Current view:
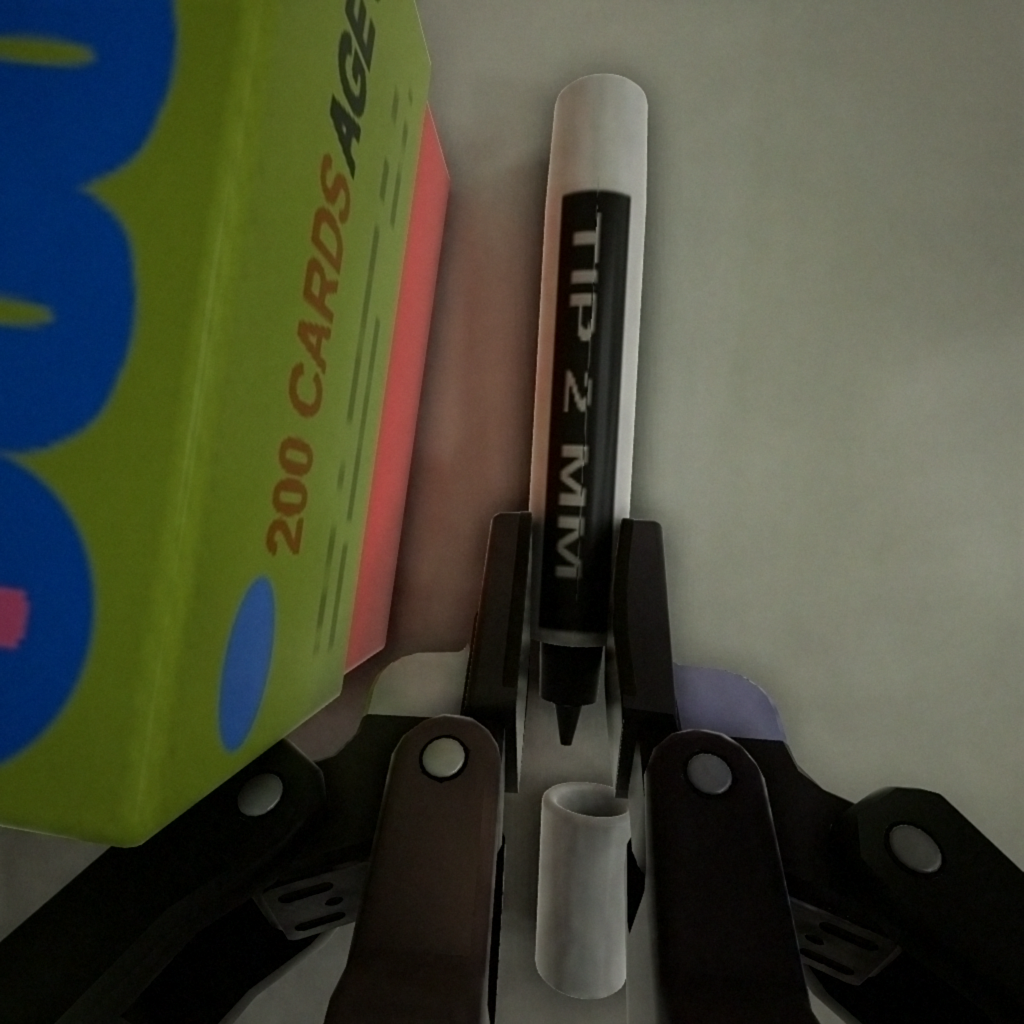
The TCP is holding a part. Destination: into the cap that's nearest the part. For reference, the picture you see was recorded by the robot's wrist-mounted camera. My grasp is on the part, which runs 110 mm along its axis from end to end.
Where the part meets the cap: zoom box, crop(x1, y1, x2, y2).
crop(390, 570, 740, 920)
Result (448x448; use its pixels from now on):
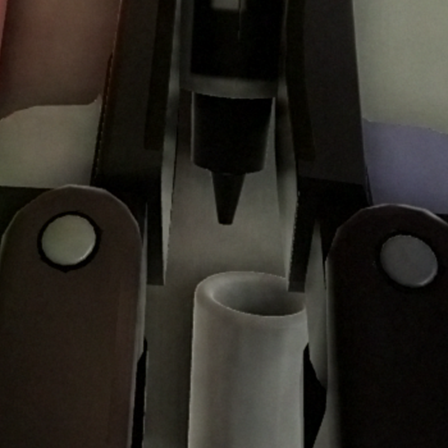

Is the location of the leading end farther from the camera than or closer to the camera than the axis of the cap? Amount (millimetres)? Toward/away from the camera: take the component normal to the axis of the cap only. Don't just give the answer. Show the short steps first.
Leading end at (225, 222), cap at (258, 293)
Gap along the axis ≈ 8.2 mm
Pushed straight in, it lands at (221, 284)
Its miss has a component of 4.2 px farther from the camera
Scale that way ≈ 2.97 px/mm
Offset = 4.2 / 2.97 = 1.4 mm
=> 1.4 mm farther

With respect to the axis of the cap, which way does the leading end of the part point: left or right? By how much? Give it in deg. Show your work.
Leading end at (225, 222)
20 mm back along its center line: (233, 72)
If it were straight, that would be at (235, 71)
The difference has a component of 2.1 px left
At about 7.52 px/mm, that's 2.1 / 7.52 = 0.3 mm
Its rear end leans asin(0.3 / 20) = 1° that way, so its leading end points right
=> 1° right

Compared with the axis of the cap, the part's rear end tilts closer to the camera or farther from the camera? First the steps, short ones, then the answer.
If it were straight, the part would be seen about 73° from end-on
It's seen about 71° from end-on
Its rear end leans 73 - 71 = 2° closer to the camera, so its leading end points farther from the camera
=> Closer
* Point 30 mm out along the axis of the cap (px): (273, 62)
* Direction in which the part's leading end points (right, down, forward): [-0.05, 1.00, 0.00]
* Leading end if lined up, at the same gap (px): (262, 230)
